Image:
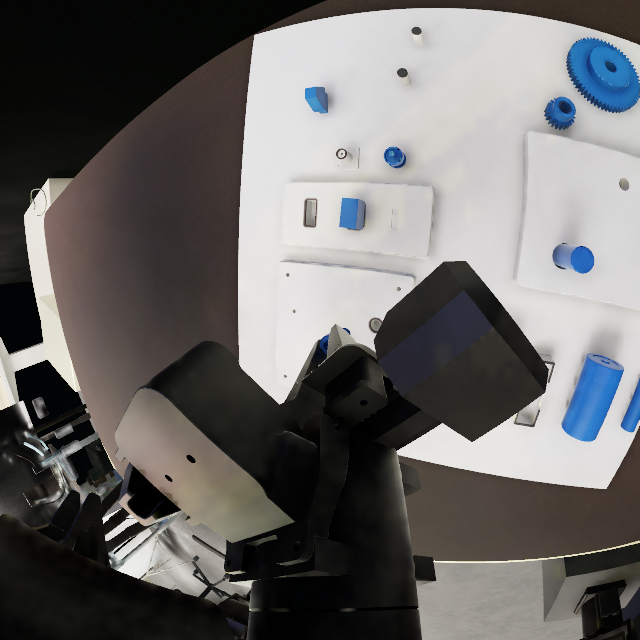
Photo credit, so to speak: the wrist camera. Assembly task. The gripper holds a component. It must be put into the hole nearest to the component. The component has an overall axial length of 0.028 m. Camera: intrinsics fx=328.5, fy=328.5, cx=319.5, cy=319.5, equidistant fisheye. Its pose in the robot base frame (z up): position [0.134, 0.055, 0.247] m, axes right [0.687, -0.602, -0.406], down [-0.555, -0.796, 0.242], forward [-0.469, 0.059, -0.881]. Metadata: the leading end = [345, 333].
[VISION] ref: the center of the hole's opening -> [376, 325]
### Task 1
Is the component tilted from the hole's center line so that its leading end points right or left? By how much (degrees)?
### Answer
Unclear from this view: probably between 29 degrees left and 31 degrees right. I'd look again from closer, or from another side.
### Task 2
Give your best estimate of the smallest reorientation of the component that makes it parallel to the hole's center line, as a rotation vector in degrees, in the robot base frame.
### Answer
[1, 0, 0]
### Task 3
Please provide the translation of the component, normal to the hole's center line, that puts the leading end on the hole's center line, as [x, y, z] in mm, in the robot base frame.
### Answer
[9.9, -10.0, 0.0]
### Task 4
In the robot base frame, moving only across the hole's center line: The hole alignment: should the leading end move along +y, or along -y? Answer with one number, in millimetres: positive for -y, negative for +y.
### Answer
10.0
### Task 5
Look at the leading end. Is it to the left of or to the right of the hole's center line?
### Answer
Left
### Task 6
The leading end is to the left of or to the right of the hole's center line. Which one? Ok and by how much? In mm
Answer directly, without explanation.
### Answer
14.0 mm left
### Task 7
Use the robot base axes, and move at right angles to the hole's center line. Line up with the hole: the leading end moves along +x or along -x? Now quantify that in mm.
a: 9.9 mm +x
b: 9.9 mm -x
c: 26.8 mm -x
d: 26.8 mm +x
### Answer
a
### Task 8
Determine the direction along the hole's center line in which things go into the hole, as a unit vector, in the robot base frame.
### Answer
[0.00, 0.00, -1.00]
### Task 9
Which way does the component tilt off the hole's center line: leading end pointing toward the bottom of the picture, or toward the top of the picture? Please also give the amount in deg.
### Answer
Can't tell exactly from this view: somewhere between 51 degrees up and 9 degrees down. A closer look or another angle would help.
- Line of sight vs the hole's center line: 21 degrees
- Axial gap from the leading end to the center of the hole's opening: 30.1 mm
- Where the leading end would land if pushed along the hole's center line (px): [358, 322]
